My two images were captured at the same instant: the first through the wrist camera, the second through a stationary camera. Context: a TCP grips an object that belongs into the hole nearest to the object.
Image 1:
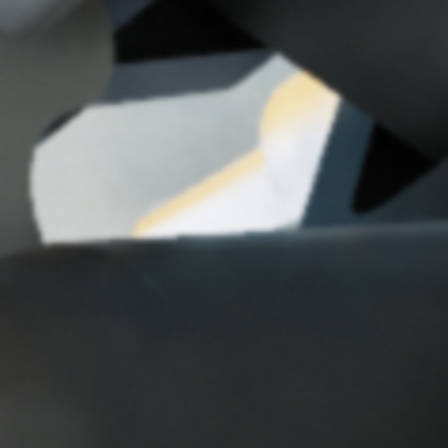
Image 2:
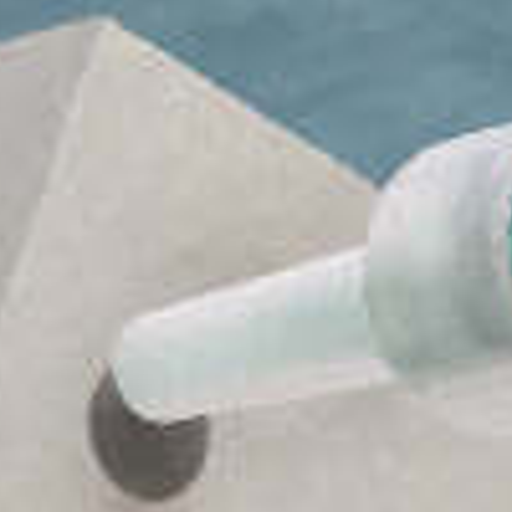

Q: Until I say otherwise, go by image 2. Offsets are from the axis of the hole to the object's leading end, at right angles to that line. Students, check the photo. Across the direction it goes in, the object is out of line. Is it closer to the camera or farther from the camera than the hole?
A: Farther
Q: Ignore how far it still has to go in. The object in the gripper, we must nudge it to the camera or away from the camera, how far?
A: To the camera, 0.7 mm.
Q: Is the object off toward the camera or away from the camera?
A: away from the camera
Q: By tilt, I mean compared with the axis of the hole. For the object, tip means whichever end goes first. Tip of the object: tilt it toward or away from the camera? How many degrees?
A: Toward, 1.5°
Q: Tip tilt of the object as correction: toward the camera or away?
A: As correction, the tip should be tilted 1.5° toward the camera.
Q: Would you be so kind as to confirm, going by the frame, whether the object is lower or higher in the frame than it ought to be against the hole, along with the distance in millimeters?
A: Higher, 3.1 mm
